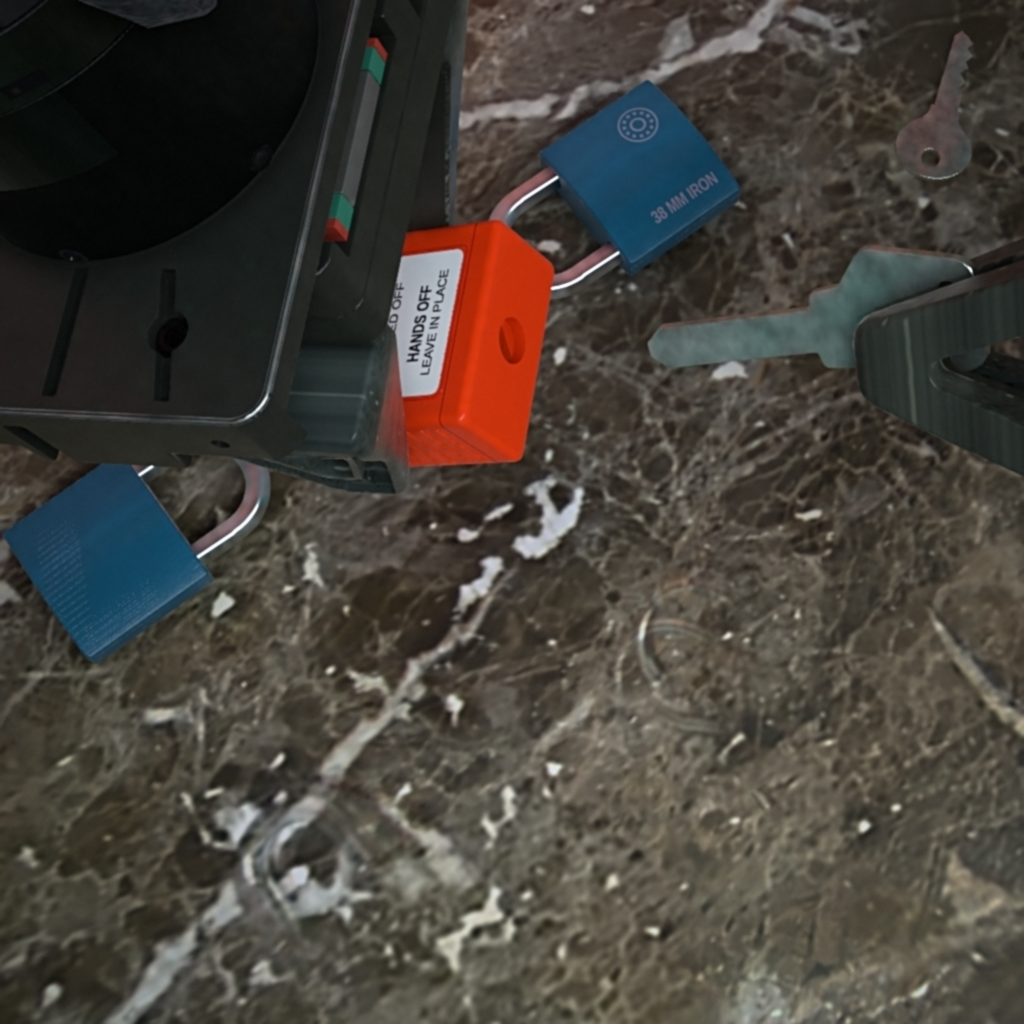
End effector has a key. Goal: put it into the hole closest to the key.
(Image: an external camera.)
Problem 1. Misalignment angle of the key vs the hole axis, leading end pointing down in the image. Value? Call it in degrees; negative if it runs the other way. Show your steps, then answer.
Leading end at (651, 347)
30 mm back along its center line: (821, 327)
If it were straight, that would be at (818, 332)
The difference has a component of 4.4 px up in the image
At about 6.38 px/mm, that's 4.4 / 6.38 = 0.7 mm
Its tail end leans asin(0.7 / 30) = 1° that way, so its leading end points down in the image
Answer: 1
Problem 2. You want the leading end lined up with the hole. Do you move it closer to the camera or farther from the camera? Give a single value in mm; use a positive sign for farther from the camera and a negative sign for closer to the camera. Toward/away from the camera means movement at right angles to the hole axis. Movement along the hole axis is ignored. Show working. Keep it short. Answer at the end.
Leading end at (651, 347), hole at (512, 340)
Gap along the axis ≈ 28.6 mm
Pushed straight in, it lands at (508, 360)
Its miss has a component of 5.3 px closer to the camera
Scale that way ≈ 3.14 px/mm
Offset = 5.3 / 3.14 = 1.7 mm
Answer: 1.7
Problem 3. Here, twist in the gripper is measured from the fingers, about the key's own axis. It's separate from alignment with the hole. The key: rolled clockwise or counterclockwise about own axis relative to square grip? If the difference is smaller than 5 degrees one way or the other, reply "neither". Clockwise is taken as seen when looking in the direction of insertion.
neither
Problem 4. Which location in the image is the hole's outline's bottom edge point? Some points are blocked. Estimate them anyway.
(514, 364)
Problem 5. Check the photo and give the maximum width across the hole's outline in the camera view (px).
48
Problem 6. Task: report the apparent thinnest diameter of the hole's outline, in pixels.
26
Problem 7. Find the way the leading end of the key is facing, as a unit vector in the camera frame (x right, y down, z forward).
[-0.86, 0.06, 0.51]
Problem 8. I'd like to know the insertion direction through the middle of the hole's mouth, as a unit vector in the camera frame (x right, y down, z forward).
[-0.83, 0.03, 0.56]
